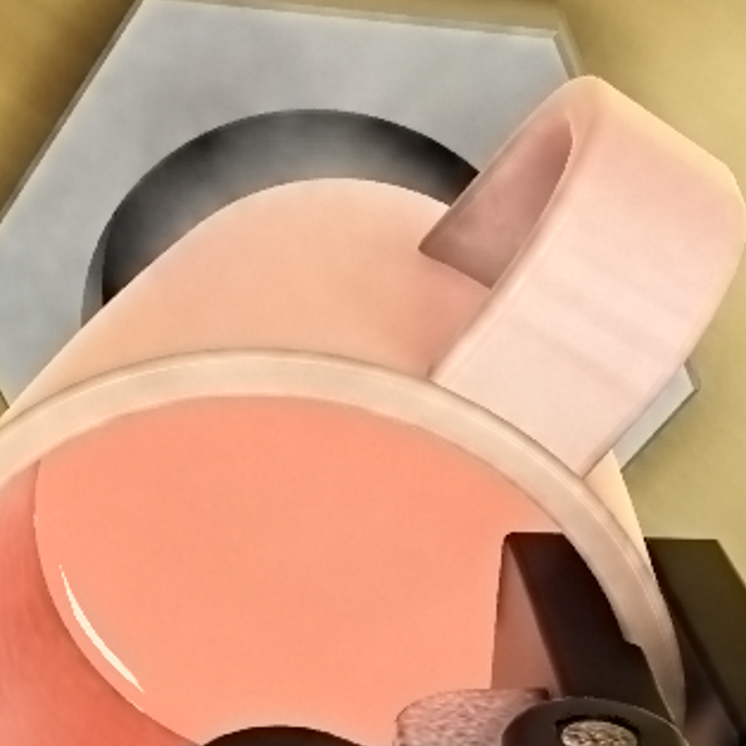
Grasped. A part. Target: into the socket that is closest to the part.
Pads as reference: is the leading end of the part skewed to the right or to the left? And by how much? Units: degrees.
right, 7.0°

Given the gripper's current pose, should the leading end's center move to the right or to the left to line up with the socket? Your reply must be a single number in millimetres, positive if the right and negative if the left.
-4

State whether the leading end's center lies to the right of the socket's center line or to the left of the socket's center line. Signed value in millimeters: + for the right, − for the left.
4

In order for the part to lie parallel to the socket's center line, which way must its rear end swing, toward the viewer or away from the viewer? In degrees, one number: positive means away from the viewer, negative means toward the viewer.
0.3

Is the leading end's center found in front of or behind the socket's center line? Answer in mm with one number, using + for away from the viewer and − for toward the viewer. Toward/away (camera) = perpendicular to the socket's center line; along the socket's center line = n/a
-2

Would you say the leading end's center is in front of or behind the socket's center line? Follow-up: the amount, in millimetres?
in front, 2 mm

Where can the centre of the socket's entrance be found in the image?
(315, 345)

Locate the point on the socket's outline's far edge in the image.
(269, 547)

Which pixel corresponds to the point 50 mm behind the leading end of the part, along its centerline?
(292, 623)

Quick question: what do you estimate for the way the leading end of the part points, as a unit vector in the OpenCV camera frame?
[0.14, -0.49, 0.86]

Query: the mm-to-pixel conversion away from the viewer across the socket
8.0

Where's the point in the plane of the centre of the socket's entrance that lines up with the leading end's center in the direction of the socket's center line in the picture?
(353, 333)

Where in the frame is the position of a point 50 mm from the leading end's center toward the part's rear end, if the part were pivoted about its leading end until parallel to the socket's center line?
(290, 626)
